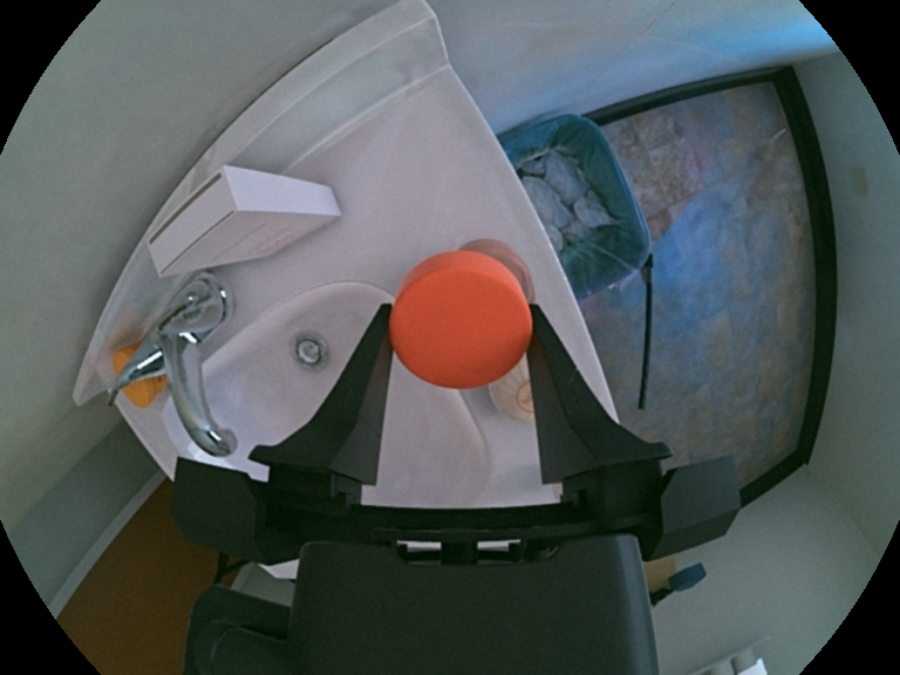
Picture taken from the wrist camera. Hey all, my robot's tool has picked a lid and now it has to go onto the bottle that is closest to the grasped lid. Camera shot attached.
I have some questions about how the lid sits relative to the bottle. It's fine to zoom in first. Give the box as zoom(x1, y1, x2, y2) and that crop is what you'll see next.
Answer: zoom(300, 190, 570, 460)
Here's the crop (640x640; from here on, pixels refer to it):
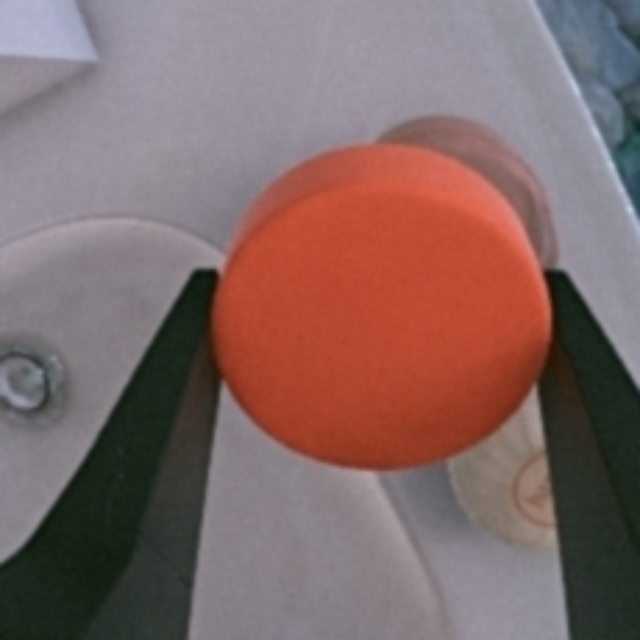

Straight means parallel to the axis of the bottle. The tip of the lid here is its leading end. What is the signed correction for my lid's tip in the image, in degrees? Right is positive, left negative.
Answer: 5°

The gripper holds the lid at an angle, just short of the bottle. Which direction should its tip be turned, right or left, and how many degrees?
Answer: Right, 5 degrees

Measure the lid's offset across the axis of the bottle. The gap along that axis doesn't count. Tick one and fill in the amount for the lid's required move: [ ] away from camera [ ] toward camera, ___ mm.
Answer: Away from camera, 1.2 mm

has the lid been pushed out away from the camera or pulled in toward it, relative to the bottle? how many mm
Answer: pulled in toward the camera, 1.2 mm

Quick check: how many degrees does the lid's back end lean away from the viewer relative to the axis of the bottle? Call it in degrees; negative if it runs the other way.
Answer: 10
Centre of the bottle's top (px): [445, 259]
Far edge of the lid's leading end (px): [374, 416]
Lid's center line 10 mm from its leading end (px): [381, 320]
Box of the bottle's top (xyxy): [331, 147, 558, 364]
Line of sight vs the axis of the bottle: 16°
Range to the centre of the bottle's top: 16.9 cm
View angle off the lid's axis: 28°
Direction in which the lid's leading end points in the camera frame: [0.00, -0.53, 0.84]
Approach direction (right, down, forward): [0.08, -0.38, 0.92]
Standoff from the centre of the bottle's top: 28.0 mm
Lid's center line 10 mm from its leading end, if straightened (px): [376, 310]
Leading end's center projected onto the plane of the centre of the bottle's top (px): [387, 251]
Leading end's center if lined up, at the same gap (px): [448, 302]
